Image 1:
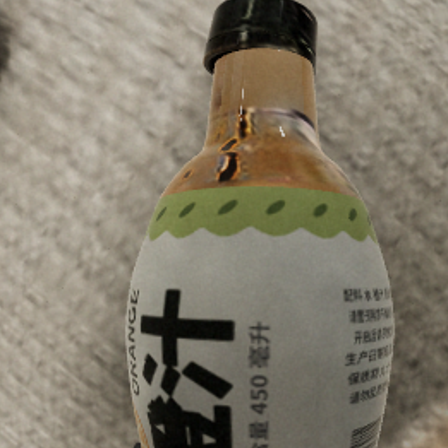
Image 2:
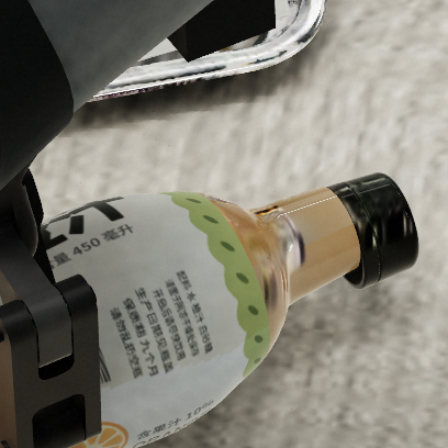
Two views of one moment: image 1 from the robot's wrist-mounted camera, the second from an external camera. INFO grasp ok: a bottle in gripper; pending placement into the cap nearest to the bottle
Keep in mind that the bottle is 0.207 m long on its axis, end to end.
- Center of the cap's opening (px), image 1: (258, 70)
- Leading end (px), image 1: (263, 67)
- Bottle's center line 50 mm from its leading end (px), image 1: (261, 247)
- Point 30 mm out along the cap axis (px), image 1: (246, 168)
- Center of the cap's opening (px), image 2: (341, 239)
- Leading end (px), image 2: (337, 227)
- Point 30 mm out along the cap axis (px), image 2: (248, 272)
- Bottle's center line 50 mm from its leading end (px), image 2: (187, 293)
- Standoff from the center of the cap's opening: 2 mm
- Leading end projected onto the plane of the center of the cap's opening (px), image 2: (343, 225)
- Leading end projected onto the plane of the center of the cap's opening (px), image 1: (264, 61)
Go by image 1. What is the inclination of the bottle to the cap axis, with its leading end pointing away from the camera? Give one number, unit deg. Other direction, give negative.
1
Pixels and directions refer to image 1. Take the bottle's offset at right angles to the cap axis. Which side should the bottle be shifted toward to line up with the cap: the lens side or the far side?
the far side
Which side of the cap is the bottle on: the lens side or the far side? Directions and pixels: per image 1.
the lens side
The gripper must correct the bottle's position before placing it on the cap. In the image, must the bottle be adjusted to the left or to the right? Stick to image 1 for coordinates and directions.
To the left
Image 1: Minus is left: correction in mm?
-1 mm
